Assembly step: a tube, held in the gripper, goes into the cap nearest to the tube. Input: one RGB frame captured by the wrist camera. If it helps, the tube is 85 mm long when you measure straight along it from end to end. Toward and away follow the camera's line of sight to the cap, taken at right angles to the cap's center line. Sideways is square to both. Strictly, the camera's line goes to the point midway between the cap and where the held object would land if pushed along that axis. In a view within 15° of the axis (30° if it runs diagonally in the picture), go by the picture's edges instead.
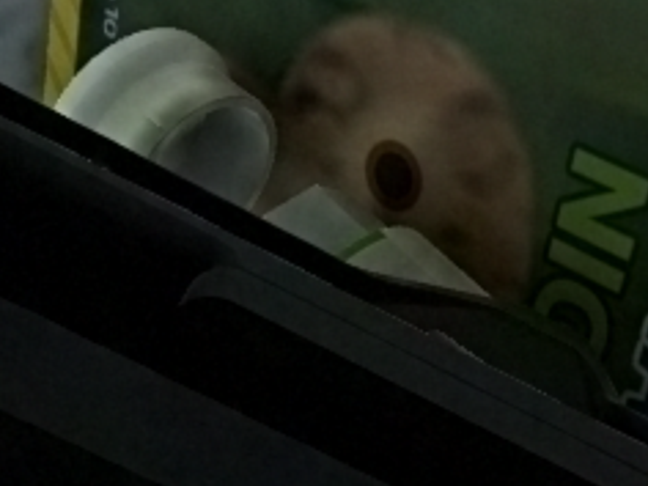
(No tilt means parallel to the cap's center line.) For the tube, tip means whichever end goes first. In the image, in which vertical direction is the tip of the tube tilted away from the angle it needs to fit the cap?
Up
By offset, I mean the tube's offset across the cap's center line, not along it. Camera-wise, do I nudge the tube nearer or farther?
nearer
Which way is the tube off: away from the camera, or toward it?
away
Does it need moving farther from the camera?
No.
